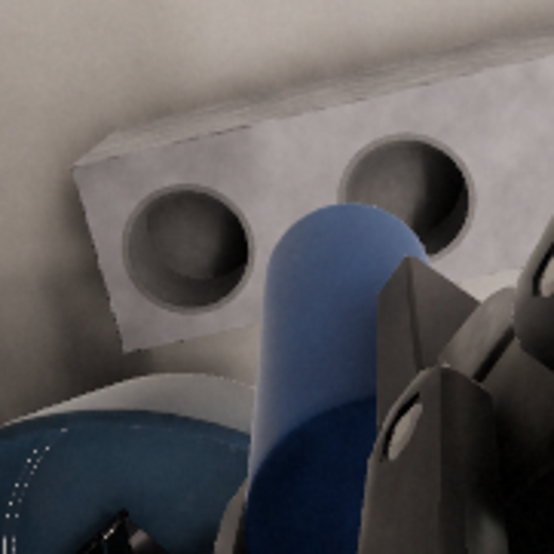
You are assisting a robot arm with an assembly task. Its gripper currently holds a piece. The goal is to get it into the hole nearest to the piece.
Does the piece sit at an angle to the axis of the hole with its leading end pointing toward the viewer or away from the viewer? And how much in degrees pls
0°
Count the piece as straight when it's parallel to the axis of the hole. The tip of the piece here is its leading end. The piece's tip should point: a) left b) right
b
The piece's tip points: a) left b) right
a
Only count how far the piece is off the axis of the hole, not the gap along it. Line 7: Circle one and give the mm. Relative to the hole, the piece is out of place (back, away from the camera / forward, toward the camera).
Forward, toward the camera, 7.7 mm
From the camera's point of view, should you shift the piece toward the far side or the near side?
The far side
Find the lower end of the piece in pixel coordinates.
(348, 282)
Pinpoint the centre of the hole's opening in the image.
(406, 200)
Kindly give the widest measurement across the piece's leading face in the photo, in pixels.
166 px
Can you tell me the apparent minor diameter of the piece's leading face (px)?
158 px
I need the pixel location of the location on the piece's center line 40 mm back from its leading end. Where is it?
(366, 415)
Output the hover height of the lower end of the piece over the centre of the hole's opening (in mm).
65.7 mm
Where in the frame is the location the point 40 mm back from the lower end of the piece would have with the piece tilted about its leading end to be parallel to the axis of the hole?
(335, 415)
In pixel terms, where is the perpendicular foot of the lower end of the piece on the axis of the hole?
(416, 325)
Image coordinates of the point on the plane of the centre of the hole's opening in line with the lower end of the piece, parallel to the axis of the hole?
(358, 170)
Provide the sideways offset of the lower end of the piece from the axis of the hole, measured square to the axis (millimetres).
14.5 mm
